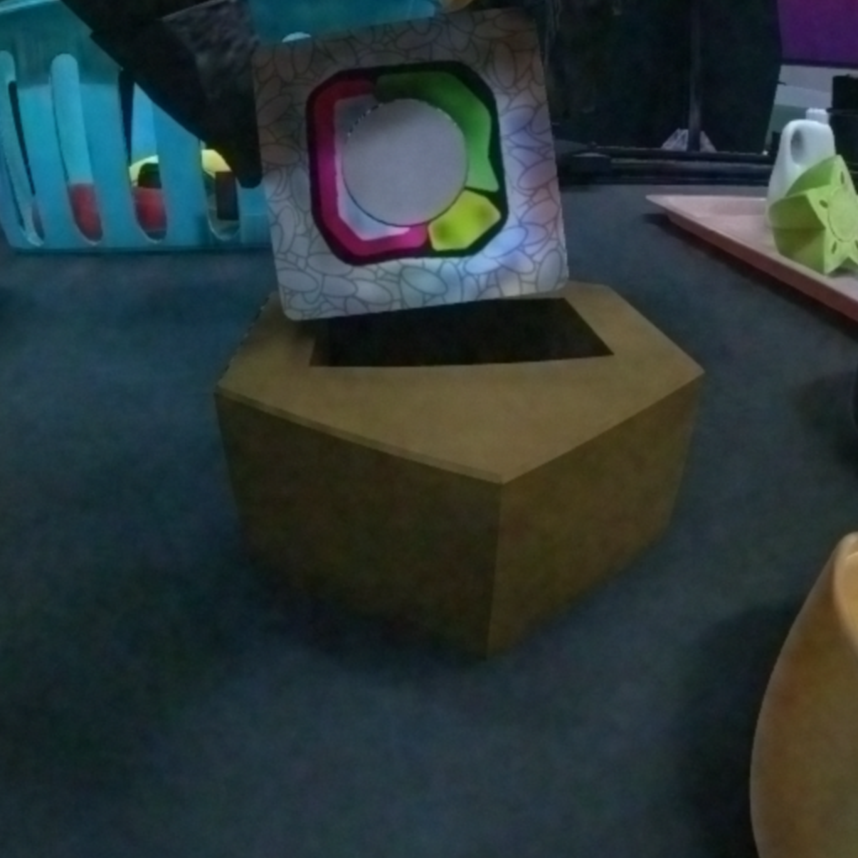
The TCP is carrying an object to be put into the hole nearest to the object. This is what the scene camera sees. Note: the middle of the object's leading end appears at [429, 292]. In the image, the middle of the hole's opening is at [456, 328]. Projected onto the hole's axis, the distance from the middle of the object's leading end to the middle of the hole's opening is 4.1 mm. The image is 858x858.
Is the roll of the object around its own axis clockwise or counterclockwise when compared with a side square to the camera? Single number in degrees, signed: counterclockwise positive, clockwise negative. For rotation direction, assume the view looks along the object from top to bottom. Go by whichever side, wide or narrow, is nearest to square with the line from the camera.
-5
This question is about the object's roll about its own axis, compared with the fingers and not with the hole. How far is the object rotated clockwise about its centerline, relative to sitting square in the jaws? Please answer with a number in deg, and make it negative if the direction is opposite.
-8
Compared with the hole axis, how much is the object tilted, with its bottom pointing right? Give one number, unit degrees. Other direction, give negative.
8
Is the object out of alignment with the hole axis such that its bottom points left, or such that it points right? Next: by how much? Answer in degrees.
right, 8 degrees
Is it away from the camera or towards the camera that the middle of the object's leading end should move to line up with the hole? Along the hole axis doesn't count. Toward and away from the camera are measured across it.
towards
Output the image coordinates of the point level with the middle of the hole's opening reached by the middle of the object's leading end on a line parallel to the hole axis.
[429, 319]
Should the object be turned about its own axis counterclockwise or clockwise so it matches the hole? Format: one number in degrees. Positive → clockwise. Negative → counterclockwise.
-7
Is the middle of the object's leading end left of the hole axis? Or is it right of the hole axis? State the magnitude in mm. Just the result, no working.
left, 3.9 mm
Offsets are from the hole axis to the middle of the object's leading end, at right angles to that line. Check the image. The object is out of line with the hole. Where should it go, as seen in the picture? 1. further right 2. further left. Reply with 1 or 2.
1
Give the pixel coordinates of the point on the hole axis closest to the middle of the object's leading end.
[456, 300]
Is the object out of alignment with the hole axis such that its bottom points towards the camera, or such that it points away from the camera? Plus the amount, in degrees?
towards, 9 degrees
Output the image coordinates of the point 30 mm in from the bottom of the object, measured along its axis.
[402, 85]
